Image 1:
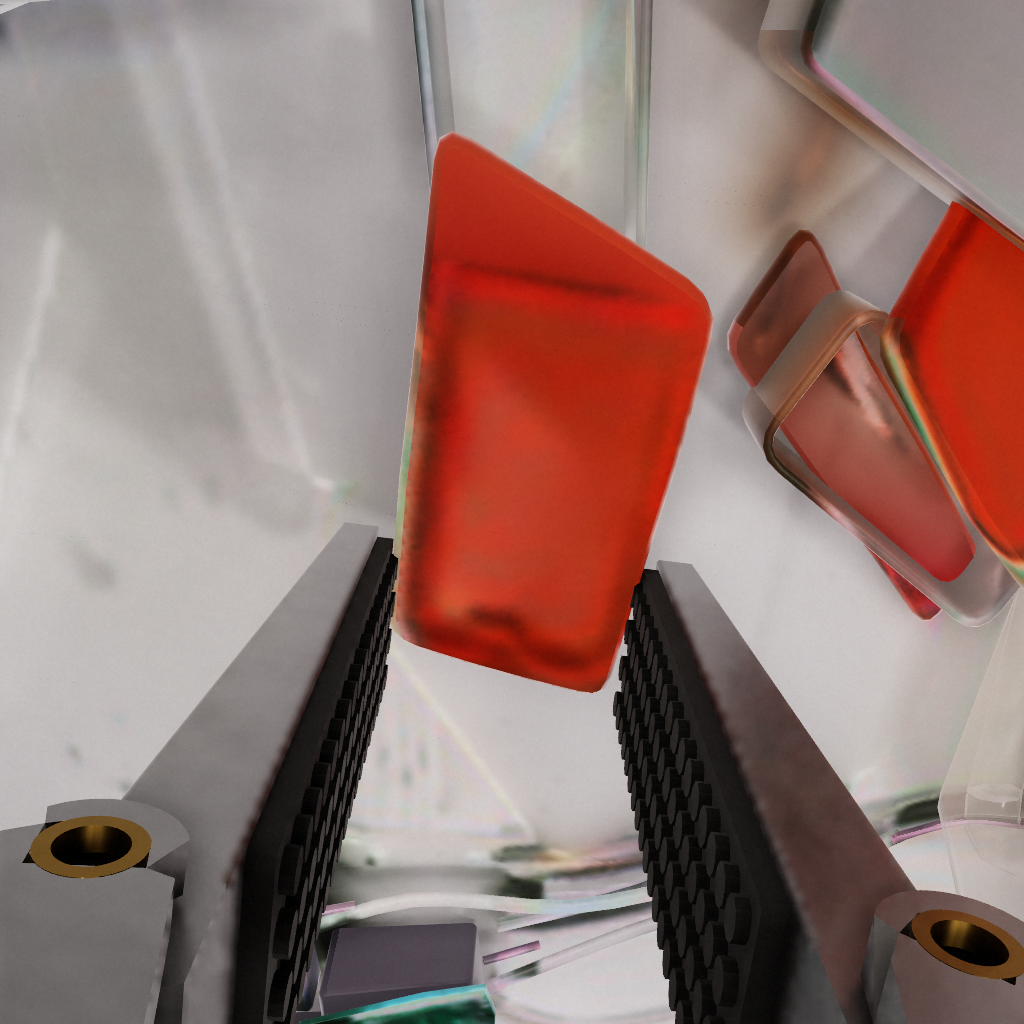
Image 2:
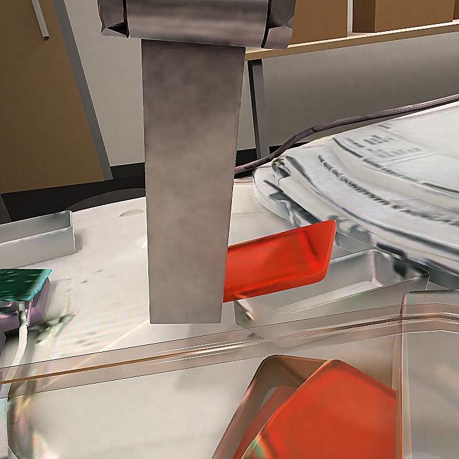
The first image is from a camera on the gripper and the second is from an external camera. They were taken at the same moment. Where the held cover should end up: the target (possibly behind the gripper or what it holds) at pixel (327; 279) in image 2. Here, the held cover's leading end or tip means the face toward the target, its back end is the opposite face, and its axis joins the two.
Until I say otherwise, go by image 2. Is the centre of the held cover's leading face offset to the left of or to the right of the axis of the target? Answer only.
left
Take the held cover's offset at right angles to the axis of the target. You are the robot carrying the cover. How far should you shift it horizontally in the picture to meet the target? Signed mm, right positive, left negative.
+26 mm
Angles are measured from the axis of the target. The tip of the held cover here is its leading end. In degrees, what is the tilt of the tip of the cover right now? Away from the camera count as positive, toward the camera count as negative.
+2°
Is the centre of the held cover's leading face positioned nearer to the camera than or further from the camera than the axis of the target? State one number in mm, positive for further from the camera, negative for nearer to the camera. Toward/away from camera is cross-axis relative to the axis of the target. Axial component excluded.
-10
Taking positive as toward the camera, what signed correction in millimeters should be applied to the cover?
-10 mm
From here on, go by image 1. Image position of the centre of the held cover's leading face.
(540, 441)
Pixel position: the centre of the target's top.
(534, 175)
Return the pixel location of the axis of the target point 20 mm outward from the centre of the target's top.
(531, 211)
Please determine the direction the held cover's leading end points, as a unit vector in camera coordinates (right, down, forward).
[0.03, -0.54, 0.84]
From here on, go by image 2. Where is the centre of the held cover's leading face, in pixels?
(256, 270)
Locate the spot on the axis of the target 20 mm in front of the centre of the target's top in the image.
(327, 233)
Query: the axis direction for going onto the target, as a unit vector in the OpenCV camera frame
[0.13, 0.88, 0.46]
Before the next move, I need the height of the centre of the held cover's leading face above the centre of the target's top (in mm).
12 mm
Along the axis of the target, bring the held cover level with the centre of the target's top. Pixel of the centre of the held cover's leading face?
(259, 297)
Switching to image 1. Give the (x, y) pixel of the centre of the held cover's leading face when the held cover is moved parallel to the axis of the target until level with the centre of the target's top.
(541, 404)
